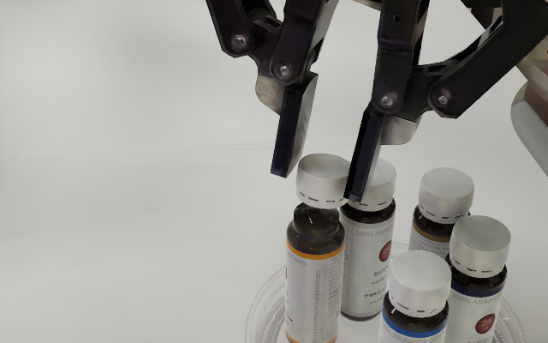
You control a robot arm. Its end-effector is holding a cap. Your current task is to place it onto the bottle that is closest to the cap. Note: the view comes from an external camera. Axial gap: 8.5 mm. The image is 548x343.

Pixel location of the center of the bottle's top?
[316, 213]
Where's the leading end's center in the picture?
[322, 195]
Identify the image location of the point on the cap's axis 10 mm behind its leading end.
[325, 173]
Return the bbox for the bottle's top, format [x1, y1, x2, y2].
[293, 199, 339, 228]
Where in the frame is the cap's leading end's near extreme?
[322, 208]
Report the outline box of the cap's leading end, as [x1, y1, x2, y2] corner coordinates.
[295, 182, 348, 209]
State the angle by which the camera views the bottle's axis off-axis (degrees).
51 deg
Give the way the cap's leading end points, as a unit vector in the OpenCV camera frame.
[-0.08, 0.88, 0.48]
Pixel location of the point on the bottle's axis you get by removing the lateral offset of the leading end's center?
[317, 197]
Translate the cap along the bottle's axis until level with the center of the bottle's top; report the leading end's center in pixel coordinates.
[321, 212]
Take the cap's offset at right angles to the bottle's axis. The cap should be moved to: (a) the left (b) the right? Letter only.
a
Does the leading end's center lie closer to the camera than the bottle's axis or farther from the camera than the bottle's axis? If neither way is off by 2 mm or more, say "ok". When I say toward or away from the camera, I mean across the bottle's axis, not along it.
ok
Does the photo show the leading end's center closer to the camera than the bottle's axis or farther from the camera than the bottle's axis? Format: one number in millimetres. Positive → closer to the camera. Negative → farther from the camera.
-1.2
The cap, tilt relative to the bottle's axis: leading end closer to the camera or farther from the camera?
closer
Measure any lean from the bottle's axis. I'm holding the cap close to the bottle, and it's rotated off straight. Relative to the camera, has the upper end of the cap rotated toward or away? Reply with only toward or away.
away
